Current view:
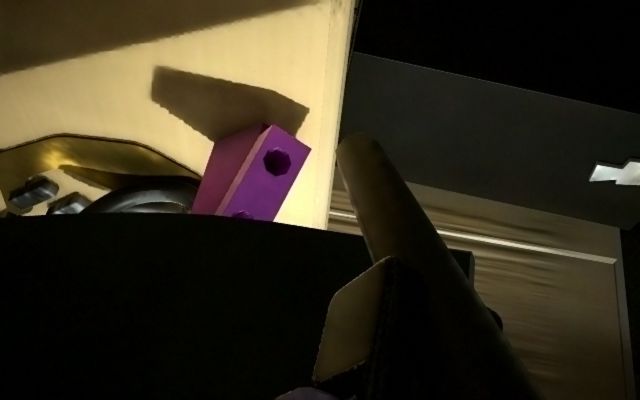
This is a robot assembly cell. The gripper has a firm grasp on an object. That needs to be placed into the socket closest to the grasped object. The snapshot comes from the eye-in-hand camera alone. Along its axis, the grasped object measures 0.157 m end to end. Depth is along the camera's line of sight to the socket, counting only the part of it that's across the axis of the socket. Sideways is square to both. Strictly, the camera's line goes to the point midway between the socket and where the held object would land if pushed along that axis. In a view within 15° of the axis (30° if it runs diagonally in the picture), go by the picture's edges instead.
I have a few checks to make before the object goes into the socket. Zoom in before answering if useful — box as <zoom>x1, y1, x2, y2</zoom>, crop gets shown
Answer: <zoom>180, 0, 560, 380</zoom>
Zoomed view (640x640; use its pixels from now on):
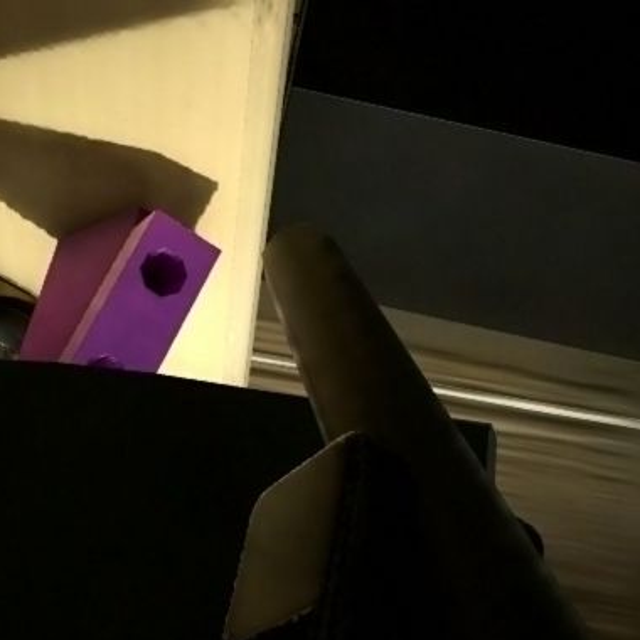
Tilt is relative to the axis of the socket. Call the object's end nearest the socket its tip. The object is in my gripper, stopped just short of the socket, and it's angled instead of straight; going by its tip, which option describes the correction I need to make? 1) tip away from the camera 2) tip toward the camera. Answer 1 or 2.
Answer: 2
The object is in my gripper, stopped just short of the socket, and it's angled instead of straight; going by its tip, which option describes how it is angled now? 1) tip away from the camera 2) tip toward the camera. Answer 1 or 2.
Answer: 1
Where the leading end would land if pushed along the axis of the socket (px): [84, 367]
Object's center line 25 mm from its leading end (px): [319, 299]
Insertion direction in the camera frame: [-0.37, 0.15, 0.92]
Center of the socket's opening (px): [104, 380]
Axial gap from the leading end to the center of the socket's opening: 167.4 mm
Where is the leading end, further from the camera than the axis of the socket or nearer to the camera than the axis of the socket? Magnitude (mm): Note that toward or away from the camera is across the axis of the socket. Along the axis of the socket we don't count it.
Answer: Nearer, 4.5 mm
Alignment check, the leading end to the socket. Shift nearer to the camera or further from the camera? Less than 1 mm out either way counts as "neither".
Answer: Further
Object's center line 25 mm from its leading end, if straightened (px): [362, 225]
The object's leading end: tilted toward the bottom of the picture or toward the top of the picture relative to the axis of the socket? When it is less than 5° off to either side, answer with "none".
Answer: Up
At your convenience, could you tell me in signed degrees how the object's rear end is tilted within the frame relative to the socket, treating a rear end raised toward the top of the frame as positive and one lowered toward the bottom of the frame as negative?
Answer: -19°
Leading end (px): [298, 258]
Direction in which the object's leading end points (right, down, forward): [-0.08, -0.34, 0.94]
